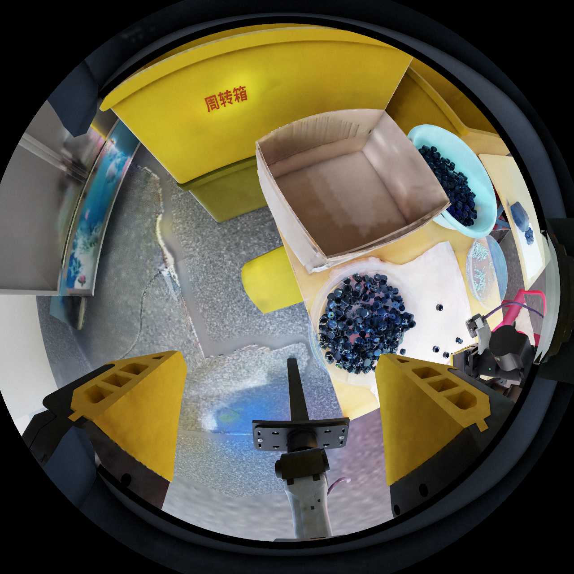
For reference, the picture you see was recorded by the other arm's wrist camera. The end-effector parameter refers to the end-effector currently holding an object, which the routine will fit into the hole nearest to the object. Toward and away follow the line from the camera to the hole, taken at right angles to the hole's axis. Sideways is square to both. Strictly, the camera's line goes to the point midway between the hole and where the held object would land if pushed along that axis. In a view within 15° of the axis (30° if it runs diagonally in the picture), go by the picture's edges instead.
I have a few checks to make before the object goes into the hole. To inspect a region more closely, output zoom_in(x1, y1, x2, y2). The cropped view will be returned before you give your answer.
zoom_in(410, 300, 510, 400)
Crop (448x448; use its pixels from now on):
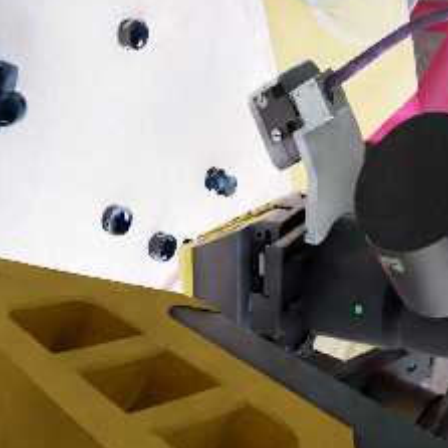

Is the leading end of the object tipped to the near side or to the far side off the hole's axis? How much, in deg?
Unclear from this view: probably between 13 degrees to the near side and 17 degrees to the far side. I'd look again from closer, or from another side.

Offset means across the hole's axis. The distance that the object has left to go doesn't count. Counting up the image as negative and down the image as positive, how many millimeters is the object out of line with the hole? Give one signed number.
-2.7 mm

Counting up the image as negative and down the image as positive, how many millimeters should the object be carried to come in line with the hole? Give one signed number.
+2.7 mm

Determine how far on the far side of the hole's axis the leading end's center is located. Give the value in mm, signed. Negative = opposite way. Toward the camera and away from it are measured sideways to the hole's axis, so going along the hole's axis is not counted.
-1.9

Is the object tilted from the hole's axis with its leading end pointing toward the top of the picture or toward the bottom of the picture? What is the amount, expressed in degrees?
Unclear from this view: probably between 16 degrees up and 14 degrees down. I'd look again from closer, or from another side.

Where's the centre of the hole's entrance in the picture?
(167, 249)

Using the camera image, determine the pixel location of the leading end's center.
(185, 249)

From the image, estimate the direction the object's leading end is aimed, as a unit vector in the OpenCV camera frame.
[-0.15, 0.06, 0.99]

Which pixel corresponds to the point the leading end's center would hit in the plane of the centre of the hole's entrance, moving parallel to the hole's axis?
(167, 243)
